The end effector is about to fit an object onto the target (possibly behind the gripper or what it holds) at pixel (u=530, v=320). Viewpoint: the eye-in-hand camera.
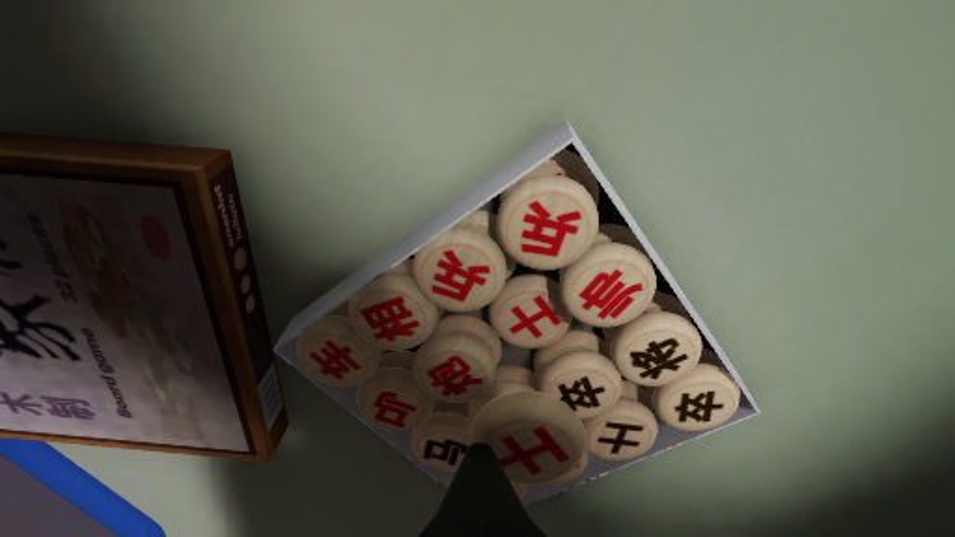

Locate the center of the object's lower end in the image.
(526, 425)
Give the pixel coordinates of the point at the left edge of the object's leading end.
(475, 425)
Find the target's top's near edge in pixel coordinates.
(529, 286)
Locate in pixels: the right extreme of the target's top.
(571, 318)
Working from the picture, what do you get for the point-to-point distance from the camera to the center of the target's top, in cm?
14.8 cm
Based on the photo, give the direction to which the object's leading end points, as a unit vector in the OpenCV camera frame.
[0.08, -0.51, 0.86]
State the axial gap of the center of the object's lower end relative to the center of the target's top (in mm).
39.6 mm
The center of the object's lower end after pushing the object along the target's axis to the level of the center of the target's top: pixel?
(523, 324)
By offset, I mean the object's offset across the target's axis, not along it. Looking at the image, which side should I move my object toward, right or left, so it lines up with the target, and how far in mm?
Right, 2.5 mm
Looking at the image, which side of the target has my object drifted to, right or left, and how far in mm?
Left, 2.5 mm
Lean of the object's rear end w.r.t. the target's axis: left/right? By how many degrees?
Left, 1°
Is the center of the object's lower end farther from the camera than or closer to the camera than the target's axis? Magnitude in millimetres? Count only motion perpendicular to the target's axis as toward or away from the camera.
Farther, 1.5 mm
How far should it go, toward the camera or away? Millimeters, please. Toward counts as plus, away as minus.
+1.5 mm
